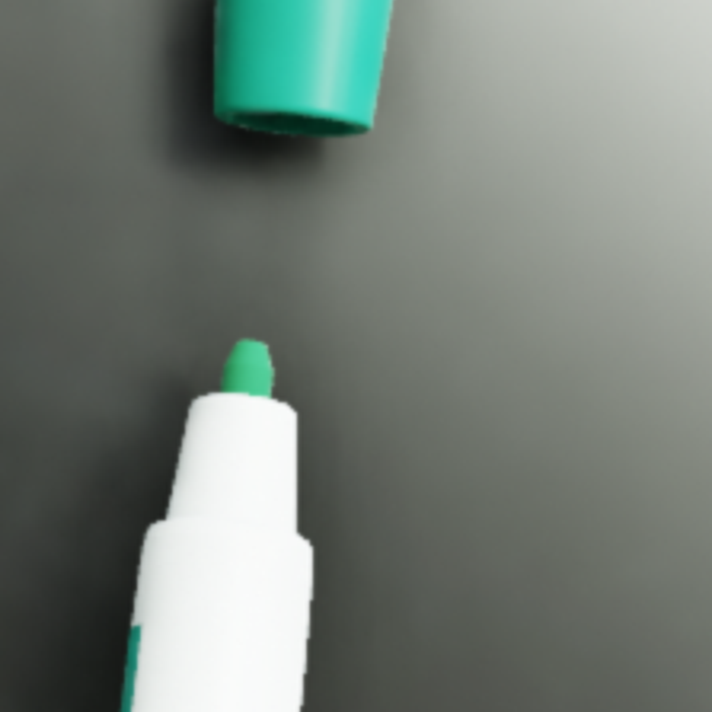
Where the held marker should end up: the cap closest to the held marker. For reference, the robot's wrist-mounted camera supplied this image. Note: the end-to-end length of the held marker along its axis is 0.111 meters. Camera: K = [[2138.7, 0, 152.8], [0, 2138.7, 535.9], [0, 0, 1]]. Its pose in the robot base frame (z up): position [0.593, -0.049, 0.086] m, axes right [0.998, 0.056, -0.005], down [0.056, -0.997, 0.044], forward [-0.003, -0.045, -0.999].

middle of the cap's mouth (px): (292, 123)
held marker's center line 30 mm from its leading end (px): (219, 625)
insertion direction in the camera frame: [0.11, -0.99, -0.06]
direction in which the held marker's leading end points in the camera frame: [0.12, -0.97, 0.21]
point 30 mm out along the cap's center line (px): (258, 408)
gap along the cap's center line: 23 mm
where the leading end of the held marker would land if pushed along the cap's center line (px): (277, 118)
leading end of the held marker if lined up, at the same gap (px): (266, 346)

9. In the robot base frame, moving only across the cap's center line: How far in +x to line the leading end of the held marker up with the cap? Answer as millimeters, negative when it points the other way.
2

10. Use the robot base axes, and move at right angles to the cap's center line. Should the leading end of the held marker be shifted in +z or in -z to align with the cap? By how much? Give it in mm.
Hard to tell from this view: probably between 8 mm -z and 2 mm +z. A closer look or another angle would help.

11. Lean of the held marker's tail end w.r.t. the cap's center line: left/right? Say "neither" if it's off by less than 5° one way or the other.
neither

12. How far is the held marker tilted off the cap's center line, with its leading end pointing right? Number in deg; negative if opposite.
0

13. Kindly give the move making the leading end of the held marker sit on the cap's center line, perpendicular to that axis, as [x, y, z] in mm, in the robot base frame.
[1.7, -0.1, -3.0]

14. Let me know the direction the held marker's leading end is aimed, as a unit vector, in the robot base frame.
[0.06, 0.97, -0.25]

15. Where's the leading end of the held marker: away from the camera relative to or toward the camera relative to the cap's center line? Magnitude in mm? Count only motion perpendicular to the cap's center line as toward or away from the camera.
Unclear from this view: probably between 6 mm toward and 5 mm away. I'd look again from closer, or from another side.

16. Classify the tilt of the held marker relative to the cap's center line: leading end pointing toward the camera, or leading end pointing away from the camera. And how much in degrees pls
away, 15°

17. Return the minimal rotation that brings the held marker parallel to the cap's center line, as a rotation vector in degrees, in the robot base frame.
[15, -1, 0]
